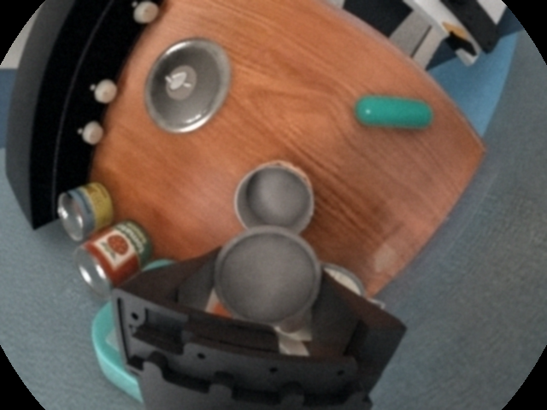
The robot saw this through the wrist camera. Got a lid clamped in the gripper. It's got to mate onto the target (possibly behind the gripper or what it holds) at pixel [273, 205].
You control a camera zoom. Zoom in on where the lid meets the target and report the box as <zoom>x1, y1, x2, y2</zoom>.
<zoom>210, 140, 430, 360</zoom>
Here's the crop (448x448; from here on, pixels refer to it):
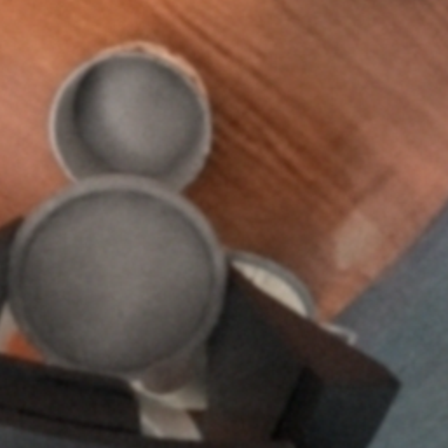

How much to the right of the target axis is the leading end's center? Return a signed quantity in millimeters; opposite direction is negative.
12

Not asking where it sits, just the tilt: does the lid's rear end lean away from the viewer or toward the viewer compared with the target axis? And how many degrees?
toward, 21 deg

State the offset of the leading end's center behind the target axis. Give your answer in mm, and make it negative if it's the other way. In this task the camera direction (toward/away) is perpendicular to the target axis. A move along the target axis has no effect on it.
32

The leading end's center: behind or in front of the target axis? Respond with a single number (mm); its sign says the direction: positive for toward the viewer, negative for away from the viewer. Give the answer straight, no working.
-32

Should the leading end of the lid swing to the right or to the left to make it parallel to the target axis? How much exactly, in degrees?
right, 5 deg

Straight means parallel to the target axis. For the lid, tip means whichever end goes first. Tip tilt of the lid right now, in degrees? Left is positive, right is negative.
+5°
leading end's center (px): [116, 279]
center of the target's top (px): [128, 133]
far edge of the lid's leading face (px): [88, 367]
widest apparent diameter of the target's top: 165 px
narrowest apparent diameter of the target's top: 155 px
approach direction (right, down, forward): [0.13, -0.30, 0.94]
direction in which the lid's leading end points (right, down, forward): [-0.05, 0.02, 1.00]
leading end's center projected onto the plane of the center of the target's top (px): [134, 212]
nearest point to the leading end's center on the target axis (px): [106, 182]
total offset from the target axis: 34 mm
